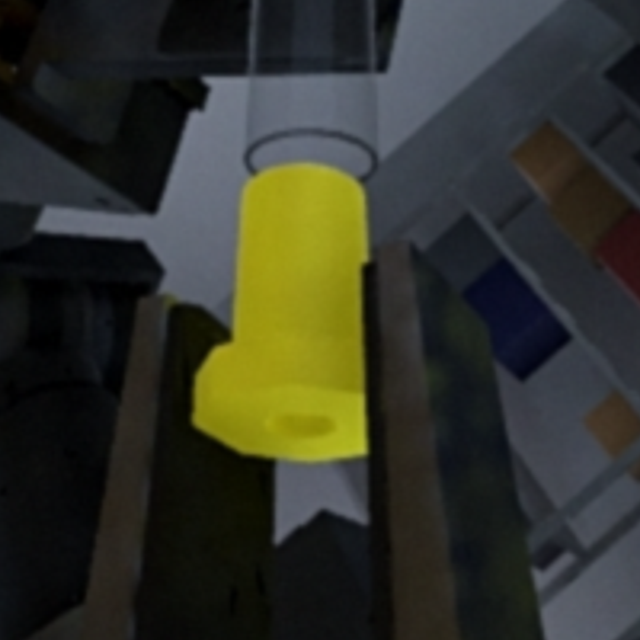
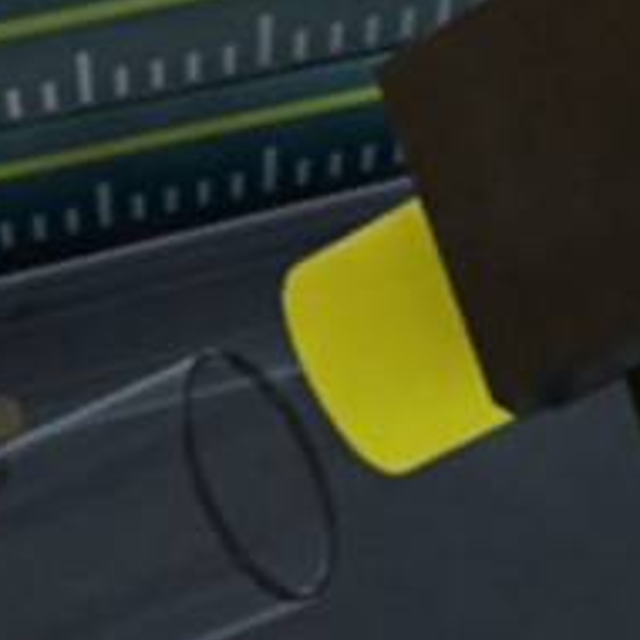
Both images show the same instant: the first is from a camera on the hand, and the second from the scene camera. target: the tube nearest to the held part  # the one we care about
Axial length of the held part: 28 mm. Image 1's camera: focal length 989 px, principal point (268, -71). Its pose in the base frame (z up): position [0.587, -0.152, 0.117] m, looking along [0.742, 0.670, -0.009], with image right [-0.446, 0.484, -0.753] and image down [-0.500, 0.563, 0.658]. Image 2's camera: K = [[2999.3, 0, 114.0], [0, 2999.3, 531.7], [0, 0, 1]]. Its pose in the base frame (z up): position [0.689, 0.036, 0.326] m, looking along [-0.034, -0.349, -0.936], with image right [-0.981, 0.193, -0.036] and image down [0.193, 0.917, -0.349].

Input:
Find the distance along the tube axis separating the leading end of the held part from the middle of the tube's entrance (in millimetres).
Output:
7.0 mm
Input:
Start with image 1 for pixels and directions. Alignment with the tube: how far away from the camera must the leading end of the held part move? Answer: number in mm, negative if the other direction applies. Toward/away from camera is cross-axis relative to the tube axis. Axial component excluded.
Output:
5.6
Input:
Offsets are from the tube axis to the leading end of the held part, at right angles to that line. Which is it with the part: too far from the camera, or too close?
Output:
Too close to the camera, 5.6 mm.
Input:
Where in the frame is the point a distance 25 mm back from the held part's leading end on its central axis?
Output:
(301, 393)
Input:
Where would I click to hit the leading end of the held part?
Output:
(303, 195)
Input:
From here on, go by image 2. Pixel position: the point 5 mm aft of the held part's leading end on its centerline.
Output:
(406, 339)
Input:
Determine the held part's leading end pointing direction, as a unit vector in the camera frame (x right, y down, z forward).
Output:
[-0.81, 0.42, 0.41]
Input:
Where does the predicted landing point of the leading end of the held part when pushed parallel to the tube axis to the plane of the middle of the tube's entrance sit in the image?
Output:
(261, 409)
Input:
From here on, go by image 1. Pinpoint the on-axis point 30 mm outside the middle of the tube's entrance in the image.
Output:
(308, 395)
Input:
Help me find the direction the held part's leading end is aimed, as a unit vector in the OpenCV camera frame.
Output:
[0.03, -0.71, 0.70]
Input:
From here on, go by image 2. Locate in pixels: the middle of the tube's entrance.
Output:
(265, 474)
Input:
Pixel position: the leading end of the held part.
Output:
(345, 371)
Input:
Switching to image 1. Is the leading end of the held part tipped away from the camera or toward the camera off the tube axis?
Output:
away
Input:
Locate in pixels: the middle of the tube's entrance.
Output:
(311, 164)
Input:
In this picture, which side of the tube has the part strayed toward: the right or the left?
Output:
It has strayed toward the left.
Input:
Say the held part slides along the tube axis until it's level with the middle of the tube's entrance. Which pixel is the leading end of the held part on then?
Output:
(304, 146)
